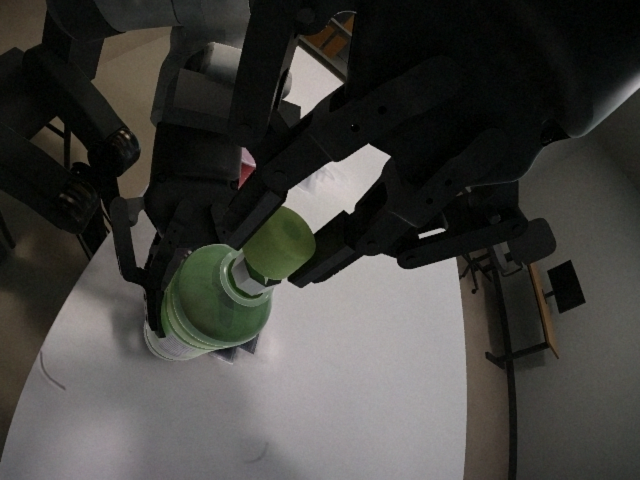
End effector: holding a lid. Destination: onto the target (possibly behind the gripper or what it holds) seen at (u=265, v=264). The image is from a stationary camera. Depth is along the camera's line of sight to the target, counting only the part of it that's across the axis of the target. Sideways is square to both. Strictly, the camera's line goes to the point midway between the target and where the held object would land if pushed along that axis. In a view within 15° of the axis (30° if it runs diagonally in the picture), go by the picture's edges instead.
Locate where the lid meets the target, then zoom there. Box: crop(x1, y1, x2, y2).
crop(200, 200, 310, 310)
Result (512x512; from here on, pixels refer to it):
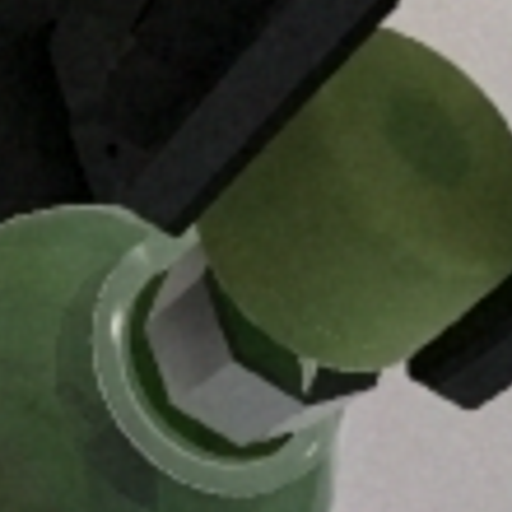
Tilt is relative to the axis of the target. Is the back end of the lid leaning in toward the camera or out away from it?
away
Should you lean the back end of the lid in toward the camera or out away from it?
toward
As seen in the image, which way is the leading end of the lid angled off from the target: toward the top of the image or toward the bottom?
bottom
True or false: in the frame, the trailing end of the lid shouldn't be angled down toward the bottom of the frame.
False
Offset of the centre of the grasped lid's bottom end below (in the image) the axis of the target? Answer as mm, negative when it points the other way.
-4
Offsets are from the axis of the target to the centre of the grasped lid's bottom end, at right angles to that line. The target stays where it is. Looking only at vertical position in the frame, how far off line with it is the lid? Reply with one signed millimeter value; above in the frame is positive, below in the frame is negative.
+4 mm
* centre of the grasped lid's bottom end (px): [318, 241]
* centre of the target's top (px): [304, 298]
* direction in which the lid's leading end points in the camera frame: [-0.66, 0.54, 0.52]
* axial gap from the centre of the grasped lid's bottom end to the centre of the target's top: 9 mm
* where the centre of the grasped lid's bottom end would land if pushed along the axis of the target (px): [274, 276]
